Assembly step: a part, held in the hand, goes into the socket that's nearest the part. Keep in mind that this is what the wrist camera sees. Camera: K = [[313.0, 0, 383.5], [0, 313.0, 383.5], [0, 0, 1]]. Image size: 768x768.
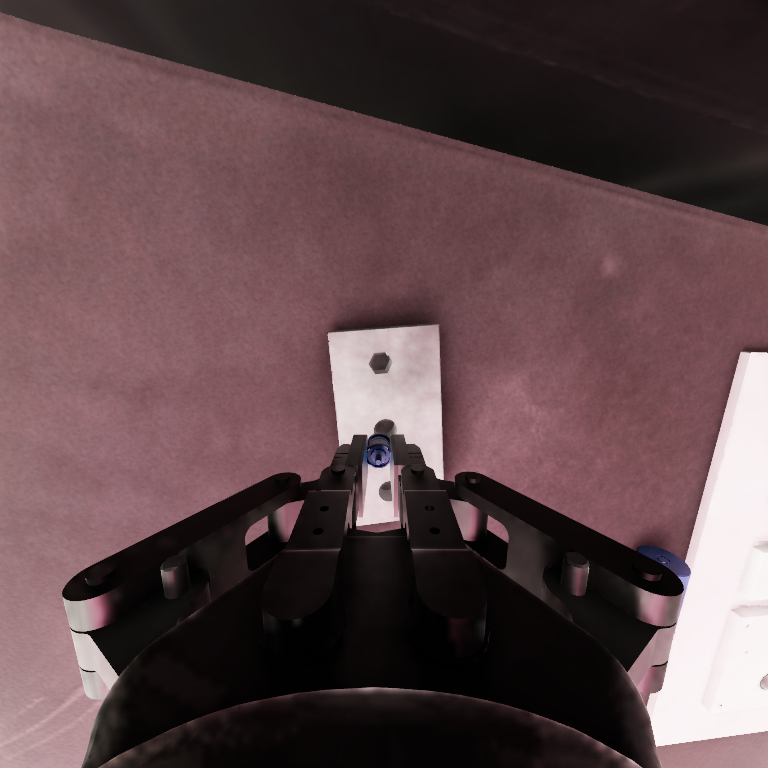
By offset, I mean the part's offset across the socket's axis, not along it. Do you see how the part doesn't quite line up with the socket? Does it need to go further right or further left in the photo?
It needs to go further right.
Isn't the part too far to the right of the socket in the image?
No
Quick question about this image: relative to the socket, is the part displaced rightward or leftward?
It's displaced leftward.
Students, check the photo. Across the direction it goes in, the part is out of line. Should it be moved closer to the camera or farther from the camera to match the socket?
Farther
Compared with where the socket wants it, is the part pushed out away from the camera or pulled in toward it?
Pulled in
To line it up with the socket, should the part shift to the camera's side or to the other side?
the other side
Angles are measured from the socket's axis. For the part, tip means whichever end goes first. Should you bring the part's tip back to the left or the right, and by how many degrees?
The left, 6.0°
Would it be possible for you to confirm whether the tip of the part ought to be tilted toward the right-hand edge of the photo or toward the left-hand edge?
It ought to be tilted toward the left-hand edge.
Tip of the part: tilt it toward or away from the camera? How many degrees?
Toward, 2.7°
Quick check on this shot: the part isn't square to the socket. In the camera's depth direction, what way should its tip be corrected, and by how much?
Toward the camera, 2.7°
